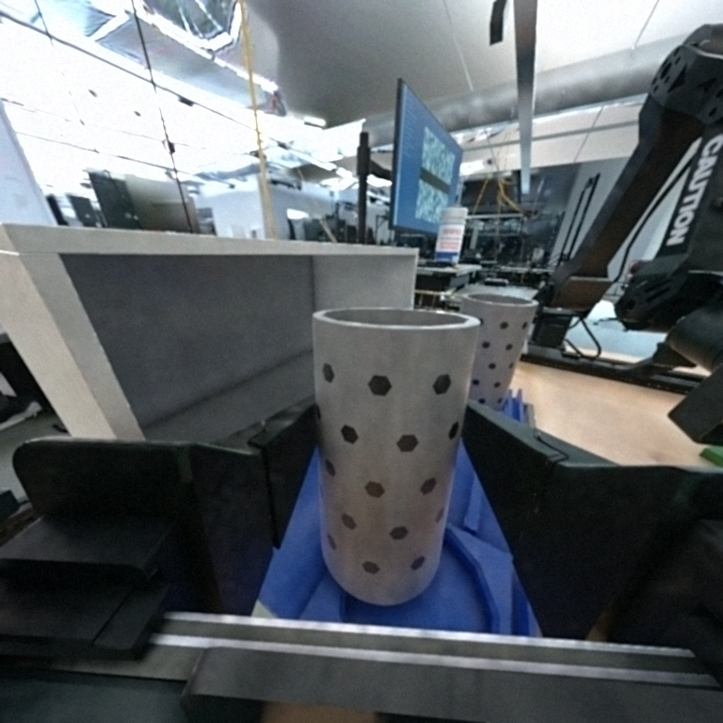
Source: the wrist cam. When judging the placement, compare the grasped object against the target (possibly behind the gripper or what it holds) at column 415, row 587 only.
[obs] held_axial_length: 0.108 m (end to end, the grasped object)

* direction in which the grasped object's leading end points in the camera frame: [-0.02, 0.95, 0.30]
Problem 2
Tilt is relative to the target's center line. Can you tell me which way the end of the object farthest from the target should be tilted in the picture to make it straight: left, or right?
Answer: Right
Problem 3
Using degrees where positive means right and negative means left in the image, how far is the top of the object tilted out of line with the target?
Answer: -3°
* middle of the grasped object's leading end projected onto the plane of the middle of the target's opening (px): (379, 538)
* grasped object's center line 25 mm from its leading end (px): (382, 492)
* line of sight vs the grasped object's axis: 37°
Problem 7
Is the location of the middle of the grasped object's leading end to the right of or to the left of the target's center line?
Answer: left
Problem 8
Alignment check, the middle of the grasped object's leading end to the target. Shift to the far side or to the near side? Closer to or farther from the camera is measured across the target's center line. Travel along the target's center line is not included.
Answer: near side
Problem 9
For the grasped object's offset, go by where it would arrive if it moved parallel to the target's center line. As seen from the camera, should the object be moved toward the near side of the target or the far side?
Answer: near
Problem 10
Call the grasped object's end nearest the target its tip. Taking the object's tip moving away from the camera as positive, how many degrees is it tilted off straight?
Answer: -7°
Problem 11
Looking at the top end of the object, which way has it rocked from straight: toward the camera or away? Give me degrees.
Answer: Away from the camera, 7°
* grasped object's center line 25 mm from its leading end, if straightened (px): (383, 499)
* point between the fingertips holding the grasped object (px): (385, 404)
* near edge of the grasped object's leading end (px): (362, 600)
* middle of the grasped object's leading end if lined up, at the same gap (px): (417, 580)
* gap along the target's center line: 5.6 mm
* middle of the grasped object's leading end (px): (379, 531)
